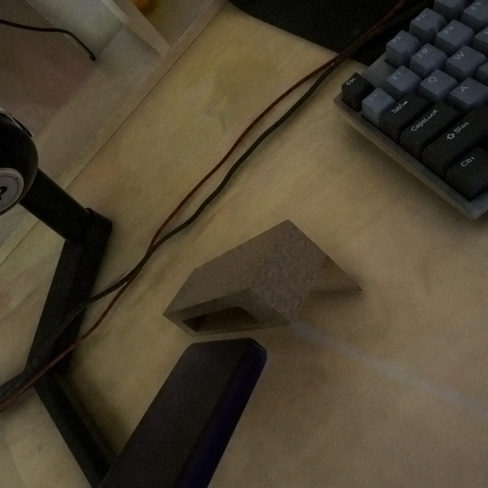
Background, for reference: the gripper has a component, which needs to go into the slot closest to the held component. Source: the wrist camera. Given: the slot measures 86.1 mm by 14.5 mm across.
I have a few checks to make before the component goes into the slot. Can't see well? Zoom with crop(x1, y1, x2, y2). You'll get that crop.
crop(110, 228, 370, 488)
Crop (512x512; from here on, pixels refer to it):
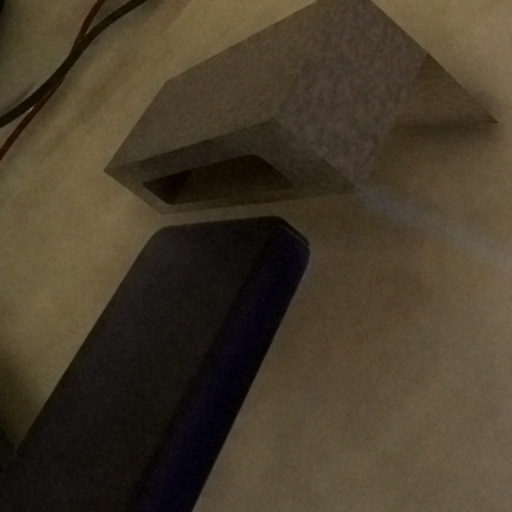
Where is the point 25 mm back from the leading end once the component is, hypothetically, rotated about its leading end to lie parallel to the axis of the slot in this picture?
(180, 309)
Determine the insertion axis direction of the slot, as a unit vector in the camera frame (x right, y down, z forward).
[0.47, -0.73, 0.50]
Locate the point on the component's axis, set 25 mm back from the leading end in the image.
(180, 309)
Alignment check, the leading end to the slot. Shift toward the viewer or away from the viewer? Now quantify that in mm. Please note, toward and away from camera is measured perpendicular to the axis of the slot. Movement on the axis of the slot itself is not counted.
Away, 3.2 mm
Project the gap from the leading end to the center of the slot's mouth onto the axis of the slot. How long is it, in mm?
8.8 mm
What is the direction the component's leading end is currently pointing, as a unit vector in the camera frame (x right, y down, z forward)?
[0.46, -0.73, 0.51]
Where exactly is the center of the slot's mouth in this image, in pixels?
(204, 183)
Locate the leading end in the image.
(226, 228)
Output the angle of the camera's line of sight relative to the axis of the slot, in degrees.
72.8°
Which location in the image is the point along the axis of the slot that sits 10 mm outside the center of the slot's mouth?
(187, 212)
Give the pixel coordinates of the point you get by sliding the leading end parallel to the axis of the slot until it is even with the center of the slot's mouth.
(241, 202)
